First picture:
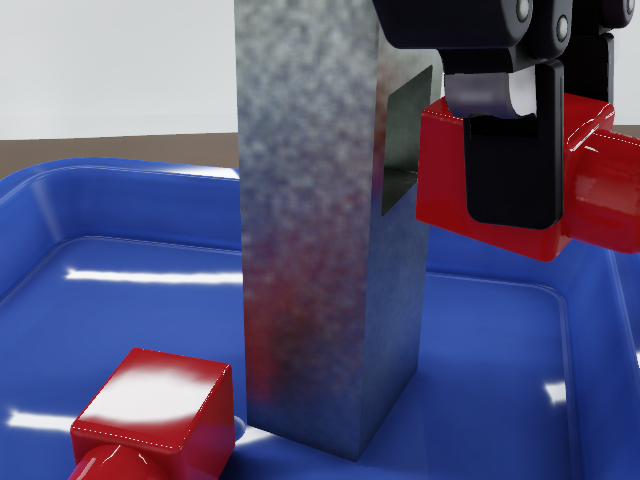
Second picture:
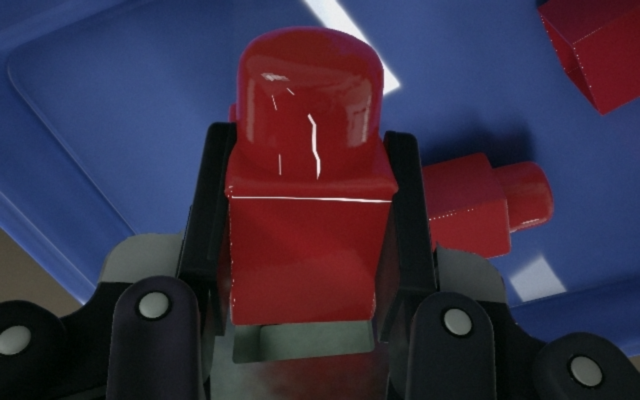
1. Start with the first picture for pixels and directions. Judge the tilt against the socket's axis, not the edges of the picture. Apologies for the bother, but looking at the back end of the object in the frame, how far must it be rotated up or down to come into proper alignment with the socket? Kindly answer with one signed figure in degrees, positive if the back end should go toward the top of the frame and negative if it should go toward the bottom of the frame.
+5°
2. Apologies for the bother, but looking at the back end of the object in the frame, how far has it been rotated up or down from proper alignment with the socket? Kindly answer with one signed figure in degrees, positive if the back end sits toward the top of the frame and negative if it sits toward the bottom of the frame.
-5°
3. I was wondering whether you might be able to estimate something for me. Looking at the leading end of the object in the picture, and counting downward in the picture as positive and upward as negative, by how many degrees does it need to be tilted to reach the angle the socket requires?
+5°
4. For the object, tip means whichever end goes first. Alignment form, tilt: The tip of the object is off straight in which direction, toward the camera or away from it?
The tip is off straight by 9° away from the camera.
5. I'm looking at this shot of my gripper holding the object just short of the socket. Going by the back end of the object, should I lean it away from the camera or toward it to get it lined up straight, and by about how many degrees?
Away from the camera, 9°
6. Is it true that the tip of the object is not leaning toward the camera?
Yes
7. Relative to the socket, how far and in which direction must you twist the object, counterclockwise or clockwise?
Twist it 4° clockwise.
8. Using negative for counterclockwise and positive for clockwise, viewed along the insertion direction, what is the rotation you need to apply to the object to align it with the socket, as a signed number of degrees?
+4°
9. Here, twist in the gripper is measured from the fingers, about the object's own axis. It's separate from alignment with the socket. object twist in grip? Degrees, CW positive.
-6°
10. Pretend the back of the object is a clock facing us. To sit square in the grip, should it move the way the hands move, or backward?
It should move the way the hands move, 6°.
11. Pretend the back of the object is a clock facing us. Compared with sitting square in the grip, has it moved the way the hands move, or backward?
It has moved backward, 6°.
